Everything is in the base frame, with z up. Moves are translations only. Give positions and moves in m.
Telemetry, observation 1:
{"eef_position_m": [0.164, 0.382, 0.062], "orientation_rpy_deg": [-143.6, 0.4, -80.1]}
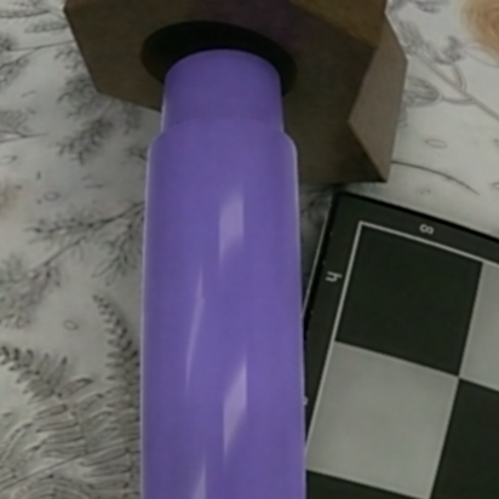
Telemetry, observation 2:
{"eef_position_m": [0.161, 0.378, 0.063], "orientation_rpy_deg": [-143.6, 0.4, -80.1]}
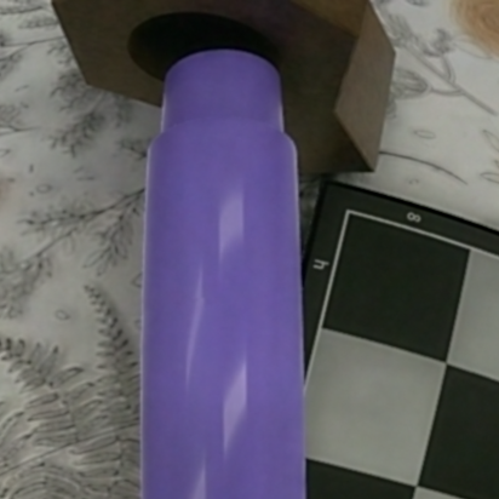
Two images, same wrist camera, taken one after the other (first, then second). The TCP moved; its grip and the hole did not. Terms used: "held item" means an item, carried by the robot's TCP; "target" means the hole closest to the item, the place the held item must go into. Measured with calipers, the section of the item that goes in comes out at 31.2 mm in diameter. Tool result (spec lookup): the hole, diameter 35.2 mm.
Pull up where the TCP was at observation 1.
[0.164, 0.382, 0.062]
